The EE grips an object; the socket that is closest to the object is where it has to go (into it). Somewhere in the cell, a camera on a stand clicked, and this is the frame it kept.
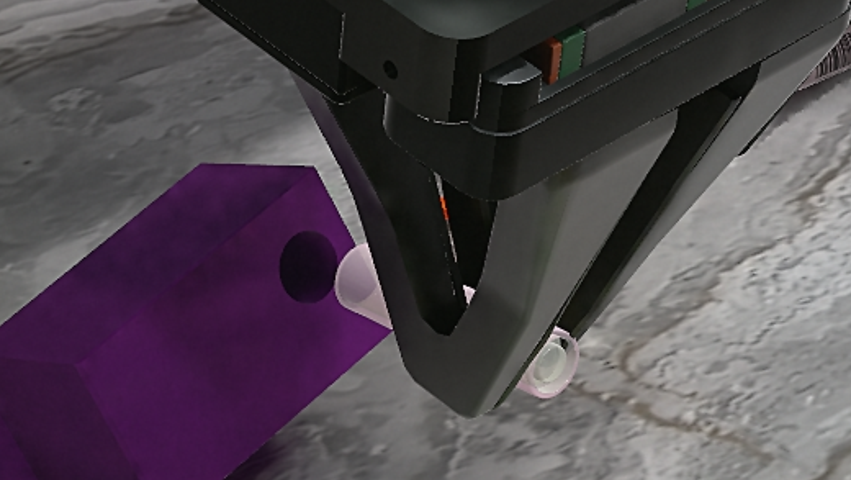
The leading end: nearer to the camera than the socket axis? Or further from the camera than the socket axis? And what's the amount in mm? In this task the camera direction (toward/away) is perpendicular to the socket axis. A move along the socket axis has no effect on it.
3.2 mm further
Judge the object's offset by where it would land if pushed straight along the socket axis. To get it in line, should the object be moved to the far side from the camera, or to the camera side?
To the camera side, 3.2 mm.
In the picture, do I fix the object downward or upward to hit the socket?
Fix it upward in the picture.
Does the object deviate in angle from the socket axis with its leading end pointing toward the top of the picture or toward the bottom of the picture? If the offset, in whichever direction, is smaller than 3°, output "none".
Up
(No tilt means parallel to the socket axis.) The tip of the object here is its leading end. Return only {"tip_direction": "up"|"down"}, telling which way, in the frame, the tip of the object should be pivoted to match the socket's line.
{"tip_direction": "down"}
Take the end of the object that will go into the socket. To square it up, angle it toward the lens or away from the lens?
Away from the lens
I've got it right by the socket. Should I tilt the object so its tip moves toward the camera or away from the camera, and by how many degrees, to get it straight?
Tip away from the camera, 9°
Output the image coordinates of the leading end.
(359, 275)
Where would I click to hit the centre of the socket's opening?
(308, 267)
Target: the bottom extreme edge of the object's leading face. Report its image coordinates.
(351, 308)
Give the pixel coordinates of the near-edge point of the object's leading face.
(335, 275)
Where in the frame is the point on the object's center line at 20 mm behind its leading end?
(452, 318)
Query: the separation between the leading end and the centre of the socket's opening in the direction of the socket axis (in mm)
8.5
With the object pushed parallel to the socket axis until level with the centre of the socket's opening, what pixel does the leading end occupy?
(325, 273)
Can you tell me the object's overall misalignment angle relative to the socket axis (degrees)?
18
